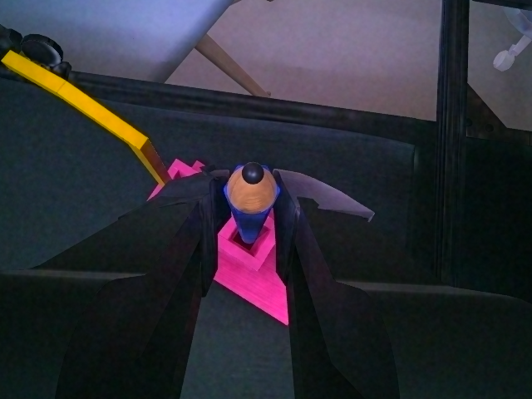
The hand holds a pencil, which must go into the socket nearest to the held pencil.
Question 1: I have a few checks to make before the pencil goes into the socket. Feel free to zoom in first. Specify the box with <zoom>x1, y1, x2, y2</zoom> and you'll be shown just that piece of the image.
<zoom>190, 180, 290, 280</zoom>
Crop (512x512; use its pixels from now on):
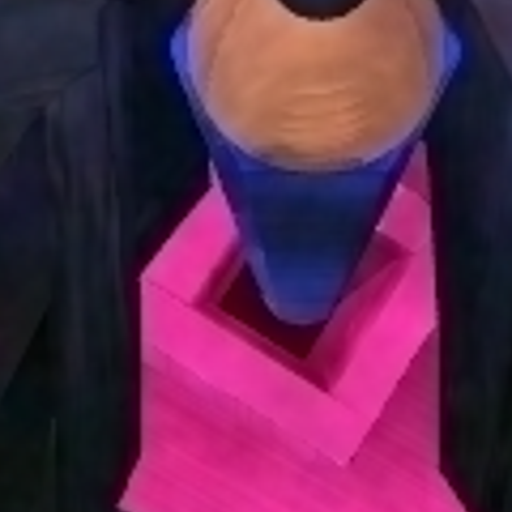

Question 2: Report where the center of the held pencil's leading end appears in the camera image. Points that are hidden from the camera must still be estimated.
[302, 282]

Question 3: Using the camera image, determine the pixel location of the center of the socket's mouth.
[303, 280]

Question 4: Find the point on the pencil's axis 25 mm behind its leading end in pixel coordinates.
[303, 271]

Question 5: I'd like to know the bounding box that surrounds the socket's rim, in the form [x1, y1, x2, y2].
[193, 171, 411, 390]

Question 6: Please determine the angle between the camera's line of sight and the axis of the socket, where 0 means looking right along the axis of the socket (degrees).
6

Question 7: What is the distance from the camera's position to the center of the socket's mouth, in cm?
26.6 cm

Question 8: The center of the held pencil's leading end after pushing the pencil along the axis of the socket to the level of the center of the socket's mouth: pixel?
[301, 284]

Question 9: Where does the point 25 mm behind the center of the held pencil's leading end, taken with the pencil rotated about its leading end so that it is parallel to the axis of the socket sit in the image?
[317, 266]

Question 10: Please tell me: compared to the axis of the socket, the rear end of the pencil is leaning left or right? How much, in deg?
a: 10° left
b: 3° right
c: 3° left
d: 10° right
c

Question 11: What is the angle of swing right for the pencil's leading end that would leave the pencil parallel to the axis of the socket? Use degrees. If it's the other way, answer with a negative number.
-3

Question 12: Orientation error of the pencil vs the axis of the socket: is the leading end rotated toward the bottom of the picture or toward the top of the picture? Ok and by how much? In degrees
1° up

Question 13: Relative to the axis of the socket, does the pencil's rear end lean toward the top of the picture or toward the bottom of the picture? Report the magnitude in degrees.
1° down
